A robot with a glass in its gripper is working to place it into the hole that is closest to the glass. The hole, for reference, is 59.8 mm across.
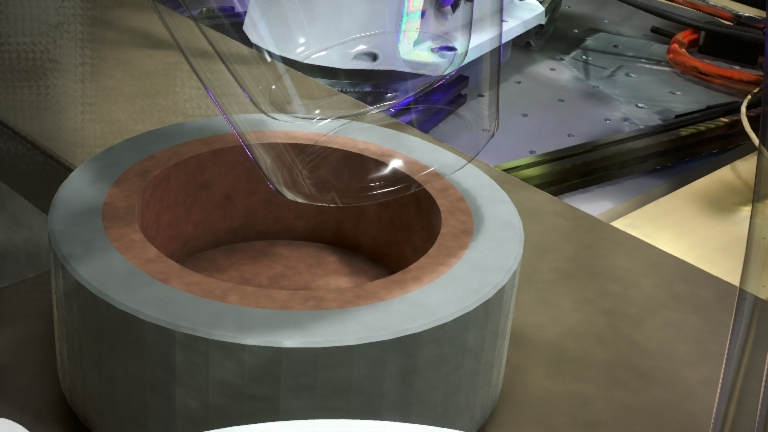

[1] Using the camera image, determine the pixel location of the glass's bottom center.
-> (383, 150)
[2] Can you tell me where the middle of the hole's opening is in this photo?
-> (290, 208)
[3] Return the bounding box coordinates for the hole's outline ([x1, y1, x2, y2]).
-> [136, 142, 440, 290]
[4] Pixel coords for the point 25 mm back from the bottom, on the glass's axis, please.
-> (351, 33)
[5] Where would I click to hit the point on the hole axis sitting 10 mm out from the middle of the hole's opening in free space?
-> (292, 163)
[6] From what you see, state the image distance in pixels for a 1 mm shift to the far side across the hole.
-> 2.4
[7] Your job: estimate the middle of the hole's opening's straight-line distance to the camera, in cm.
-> 23.7 cm
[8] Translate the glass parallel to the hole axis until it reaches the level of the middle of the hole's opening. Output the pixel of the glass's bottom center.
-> (378, 202)
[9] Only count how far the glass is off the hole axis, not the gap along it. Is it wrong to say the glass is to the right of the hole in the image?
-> No
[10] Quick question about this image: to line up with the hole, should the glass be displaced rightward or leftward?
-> It should be displaced leftward.
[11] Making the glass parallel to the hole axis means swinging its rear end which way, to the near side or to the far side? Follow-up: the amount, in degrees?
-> 0 degrees
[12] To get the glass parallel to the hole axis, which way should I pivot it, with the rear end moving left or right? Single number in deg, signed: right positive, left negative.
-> +18
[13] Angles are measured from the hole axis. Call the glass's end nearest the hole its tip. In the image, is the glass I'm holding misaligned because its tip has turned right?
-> Yes
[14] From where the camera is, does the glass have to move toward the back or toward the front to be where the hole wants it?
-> front
